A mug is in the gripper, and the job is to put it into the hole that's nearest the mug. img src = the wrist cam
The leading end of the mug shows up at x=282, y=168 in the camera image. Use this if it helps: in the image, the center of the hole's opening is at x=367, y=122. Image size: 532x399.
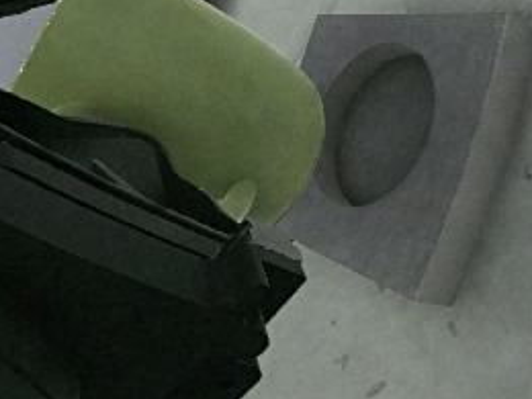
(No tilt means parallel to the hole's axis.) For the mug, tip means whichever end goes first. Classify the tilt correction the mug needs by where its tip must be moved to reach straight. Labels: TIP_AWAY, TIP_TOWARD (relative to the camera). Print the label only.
TIP_AWAY

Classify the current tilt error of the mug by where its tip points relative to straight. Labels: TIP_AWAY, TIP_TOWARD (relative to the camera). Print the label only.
TIP_TOWARD

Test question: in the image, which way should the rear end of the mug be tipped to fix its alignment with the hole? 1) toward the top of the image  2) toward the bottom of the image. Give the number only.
2

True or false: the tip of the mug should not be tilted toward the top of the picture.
False

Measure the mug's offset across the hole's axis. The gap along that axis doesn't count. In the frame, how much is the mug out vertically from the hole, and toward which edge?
29 mm, toward the bottom edge

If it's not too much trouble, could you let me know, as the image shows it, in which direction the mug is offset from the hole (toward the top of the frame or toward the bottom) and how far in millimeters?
Toward the bottom of the frame, 29 mm

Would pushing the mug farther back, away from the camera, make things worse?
No

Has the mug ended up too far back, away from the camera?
No
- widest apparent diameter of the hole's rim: 174 px
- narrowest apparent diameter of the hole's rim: 112 px
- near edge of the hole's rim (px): x=427, y=139
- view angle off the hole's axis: 48°
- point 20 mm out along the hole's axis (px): x=335, y=109
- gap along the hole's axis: 42 mm
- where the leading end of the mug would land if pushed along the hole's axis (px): x=358, y=193
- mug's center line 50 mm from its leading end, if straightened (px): x=171, y=128
